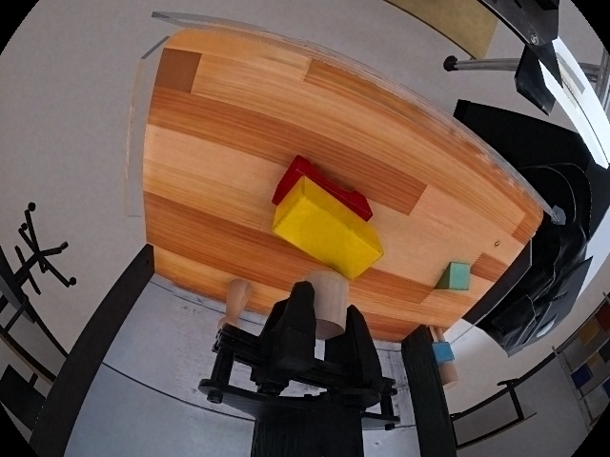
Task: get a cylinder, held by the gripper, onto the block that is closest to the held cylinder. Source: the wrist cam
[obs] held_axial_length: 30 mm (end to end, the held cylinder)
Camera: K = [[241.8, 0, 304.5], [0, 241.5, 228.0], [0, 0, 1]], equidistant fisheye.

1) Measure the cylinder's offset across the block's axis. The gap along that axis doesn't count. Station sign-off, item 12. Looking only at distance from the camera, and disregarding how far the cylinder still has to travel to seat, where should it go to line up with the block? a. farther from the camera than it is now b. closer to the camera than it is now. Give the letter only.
b

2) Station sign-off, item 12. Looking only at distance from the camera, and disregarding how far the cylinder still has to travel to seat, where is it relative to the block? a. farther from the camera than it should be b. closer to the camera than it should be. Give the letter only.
a

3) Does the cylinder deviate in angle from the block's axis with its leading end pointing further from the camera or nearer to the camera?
nearer

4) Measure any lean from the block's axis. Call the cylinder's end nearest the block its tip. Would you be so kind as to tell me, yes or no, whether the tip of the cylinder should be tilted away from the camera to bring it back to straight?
Yes

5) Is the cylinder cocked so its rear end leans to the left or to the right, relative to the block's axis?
left

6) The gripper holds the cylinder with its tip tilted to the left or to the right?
The tip is tilted to the right.
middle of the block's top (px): (330, 244)
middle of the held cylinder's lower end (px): (324, 284)
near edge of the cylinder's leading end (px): (323, 270)
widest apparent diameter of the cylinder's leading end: 47 px
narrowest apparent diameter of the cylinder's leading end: 26 px
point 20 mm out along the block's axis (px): (333, 268)
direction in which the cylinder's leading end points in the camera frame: [0.17, -0.68, 0.72]
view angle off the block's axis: 36°
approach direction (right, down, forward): [0.03, -0.53, 0.85]
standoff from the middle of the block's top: 4 mm
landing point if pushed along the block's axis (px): (324, 279)
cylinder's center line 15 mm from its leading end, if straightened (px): (325, 303)
